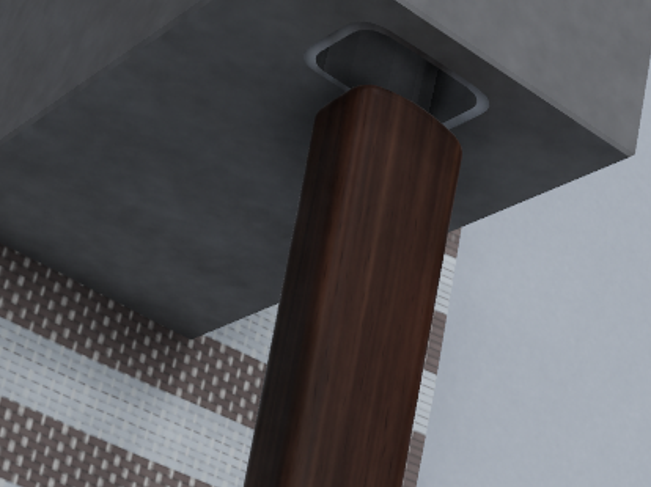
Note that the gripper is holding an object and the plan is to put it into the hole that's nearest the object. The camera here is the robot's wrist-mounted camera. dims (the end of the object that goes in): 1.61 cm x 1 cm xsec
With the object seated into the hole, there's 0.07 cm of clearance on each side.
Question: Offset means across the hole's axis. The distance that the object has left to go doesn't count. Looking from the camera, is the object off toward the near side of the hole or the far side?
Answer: Far side
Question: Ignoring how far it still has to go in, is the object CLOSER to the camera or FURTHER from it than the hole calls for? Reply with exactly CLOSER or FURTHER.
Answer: FURTHER
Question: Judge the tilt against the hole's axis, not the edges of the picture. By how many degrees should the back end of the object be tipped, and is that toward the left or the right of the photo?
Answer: 2°, toward the left.
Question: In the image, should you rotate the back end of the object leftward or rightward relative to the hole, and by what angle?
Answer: Leftward, 2°
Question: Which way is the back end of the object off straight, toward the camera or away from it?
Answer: Toward the camera, by 4°.
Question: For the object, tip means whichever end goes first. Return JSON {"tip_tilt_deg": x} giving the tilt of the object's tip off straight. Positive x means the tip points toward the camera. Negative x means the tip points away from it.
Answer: {"tip_tilt_deg": -4}
